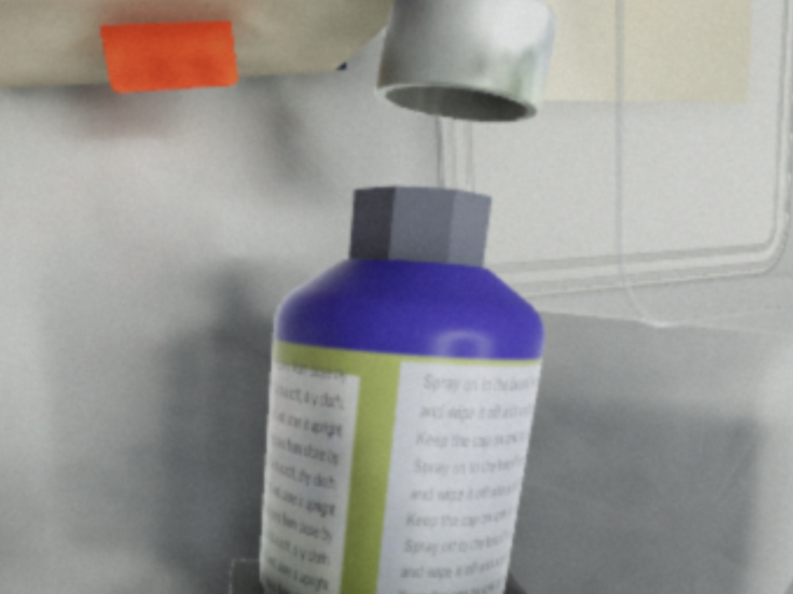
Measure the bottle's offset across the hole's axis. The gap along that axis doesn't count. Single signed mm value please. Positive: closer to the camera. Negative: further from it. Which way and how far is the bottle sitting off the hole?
14.1
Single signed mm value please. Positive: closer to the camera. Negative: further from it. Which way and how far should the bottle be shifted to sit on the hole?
-14.1
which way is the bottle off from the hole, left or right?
left
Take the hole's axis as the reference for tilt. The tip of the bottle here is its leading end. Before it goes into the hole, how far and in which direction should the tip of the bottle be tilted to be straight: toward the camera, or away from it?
2° toward the camera
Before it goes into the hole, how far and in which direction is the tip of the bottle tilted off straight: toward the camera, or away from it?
2° away from the camera
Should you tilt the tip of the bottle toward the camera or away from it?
toward
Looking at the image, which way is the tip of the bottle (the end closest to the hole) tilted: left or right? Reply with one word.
left
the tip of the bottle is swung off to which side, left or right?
left
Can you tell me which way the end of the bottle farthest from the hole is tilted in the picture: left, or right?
Right
